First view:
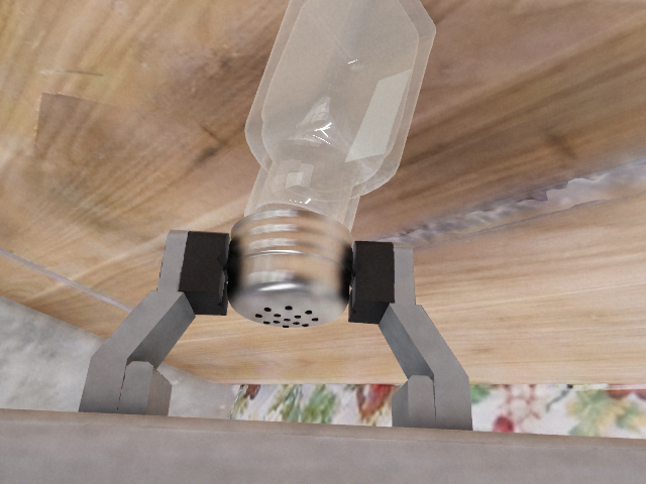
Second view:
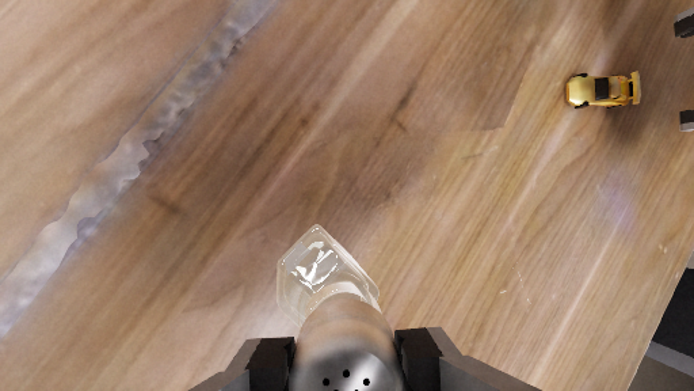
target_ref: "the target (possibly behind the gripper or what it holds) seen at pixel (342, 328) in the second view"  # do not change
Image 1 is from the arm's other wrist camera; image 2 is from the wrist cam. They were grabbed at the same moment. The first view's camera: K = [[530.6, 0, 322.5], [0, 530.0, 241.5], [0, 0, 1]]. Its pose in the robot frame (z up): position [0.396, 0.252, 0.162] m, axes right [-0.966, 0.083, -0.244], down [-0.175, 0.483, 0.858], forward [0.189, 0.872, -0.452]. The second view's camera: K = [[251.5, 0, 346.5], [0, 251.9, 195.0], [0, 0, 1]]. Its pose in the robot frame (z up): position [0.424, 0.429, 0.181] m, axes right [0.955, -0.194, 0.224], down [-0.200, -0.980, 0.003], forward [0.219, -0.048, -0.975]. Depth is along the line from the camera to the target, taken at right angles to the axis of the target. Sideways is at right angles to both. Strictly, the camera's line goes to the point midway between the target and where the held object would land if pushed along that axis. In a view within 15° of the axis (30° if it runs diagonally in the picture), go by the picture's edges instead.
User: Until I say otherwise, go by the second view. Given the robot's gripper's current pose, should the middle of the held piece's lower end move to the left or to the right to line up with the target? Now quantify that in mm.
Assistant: right, 1.4 mm
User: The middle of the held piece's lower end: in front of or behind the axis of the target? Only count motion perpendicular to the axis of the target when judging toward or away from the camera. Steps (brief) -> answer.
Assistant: The second view: leading end at (345, 347), target at (342, 328)
The first view: leading end at (292, 239), target at (296, 228)
Let g be the gap along the axis, d the offset away from the second view's camera, and s the offset to the right in the second view
s ≈ -1.4 mm
In the second view it looks 5.6 mm out along the axis: 0.5 g + 0.86 d + 0.01 s = 5.6
In the first view it looks 3.2 mm out along the axis: 0.89 g - 0.42 d + 0.19 s = 3.2
Solving: g = 5.5 mm, d = 3.3 mm
=> behind
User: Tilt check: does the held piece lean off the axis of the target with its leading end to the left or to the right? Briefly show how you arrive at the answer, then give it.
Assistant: Leading end at (345, 347)
10 mm back along its center line: (345, 368)
If it were straight, that would be at (353, 367)
The difference has a component of 7.2 px to the left
At about 3.52 px/mm, that's 7.2 / 3.52 = 2.0 mm
Its back end leans asin(2.0 / 10) = 12° that way, so its leading end points to the right
=> right
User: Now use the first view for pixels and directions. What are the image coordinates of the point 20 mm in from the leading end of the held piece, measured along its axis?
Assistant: (287, 310)
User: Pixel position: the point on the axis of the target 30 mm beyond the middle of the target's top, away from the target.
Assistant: (264, 328)
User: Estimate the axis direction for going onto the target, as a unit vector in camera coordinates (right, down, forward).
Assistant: [0.24, -0.86, 0.45]
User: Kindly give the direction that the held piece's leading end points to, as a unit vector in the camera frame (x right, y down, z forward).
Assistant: [0.03, -0.89, 0.45]
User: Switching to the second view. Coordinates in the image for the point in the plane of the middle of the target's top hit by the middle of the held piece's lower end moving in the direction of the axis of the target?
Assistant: (342, 338)
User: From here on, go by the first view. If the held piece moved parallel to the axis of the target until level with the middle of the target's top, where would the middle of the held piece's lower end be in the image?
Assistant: (297, 222)
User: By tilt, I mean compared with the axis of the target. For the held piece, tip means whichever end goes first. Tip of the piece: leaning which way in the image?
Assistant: Left
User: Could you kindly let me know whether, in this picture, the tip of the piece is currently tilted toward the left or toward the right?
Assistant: The tip is tilted toward the left.
